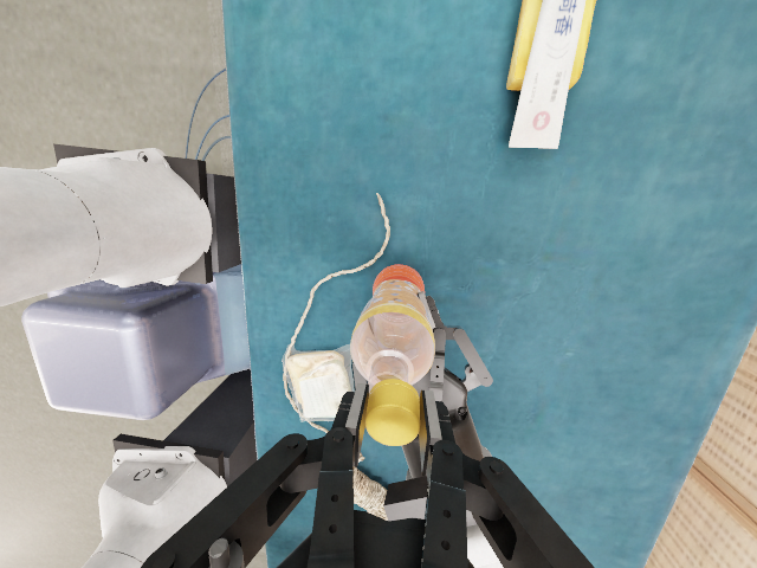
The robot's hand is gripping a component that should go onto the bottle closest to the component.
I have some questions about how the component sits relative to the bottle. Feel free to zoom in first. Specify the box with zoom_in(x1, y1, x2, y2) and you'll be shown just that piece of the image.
zoom_in(310, 340, 430, 460)
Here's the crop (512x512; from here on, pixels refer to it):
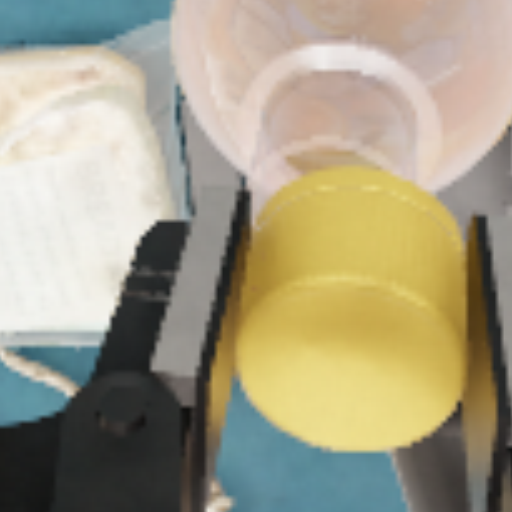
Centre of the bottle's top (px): [329, 214]
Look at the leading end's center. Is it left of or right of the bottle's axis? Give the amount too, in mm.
Right, 4 mm
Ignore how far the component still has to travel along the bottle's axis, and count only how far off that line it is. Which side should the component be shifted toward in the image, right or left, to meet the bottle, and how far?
Left, 4 mm
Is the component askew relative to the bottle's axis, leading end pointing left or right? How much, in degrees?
Right, 0.2°
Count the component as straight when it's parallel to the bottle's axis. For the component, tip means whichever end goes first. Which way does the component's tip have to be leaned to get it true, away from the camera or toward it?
Away
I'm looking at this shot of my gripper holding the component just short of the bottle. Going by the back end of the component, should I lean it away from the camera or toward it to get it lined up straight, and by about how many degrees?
Toward the camera, 5.1°
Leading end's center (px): [356, 254]
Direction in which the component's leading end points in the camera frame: [0.10, -0.36, 0.93]
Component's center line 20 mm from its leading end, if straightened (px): [350, 360]
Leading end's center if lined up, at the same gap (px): [328, 227]
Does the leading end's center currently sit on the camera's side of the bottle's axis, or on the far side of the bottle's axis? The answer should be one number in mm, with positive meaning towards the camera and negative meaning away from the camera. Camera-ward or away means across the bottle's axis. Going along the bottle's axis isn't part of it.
-4
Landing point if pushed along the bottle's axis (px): [357, 241]
